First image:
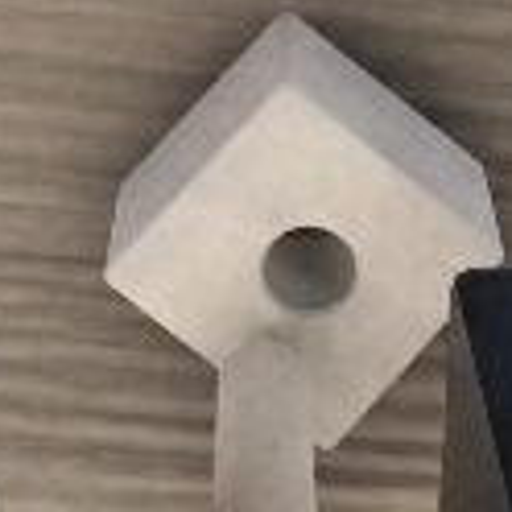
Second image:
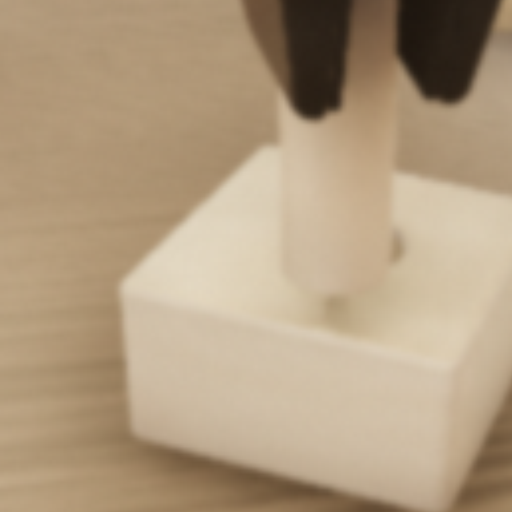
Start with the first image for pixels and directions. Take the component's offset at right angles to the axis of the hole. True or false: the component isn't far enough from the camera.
False
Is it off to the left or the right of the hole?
left
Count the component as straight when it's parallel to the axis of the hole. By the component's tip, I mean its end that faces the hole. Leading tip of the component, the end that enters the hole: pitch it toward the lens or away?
Toward the lens
